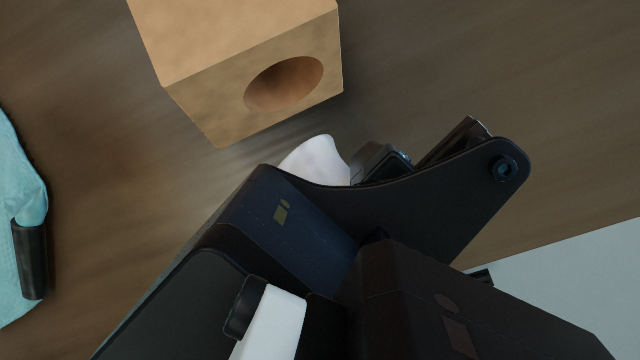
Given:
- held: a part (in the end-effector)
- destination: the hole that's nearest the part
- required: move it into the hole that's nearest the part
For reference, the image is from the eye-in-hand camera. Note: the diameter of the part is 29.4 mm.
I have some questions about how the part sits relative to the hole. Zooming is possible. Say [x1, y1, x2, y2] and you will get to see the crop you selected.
[160, 10, 410, 260]
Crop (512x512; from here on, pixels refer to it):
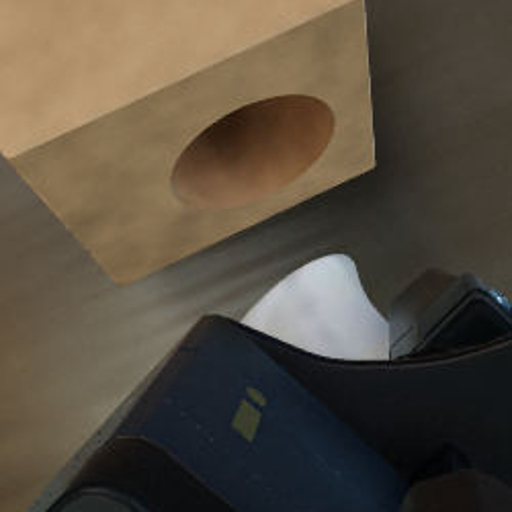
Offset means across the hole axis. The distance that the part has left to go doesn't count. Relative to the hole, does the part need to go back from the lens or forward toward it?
Forward toward the lens, 18.7 mm.
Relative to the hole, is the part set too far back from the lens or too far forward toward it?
Too far back from the lens, 18.7 mm.
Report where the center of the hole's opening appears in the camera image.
(254, 156)
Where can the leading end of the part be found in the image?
(288, 311)
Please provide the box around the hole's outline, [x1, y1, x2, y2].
[170, 94, 335, 210]
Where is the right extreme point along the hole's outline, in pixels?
(334, 116)
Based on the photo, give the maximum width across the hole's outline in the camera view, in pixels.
179 px
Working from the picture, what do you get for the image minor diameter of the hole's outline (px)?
90 px
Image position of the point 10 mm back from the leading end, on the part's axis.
(323, 351)
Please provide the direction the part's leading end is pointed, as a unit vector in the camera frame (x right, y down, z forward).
[-0.63, -0.72, 0.28]
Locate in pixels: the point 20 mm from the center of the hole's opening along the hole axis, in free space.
(304, 254)
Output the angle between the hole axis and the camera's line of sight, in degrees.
61°
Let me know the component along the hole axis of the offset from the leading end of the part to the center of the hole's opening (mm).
20.8 mm
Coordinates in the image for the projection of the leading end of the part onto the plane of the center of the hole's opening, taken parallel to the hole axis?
(242, 218)
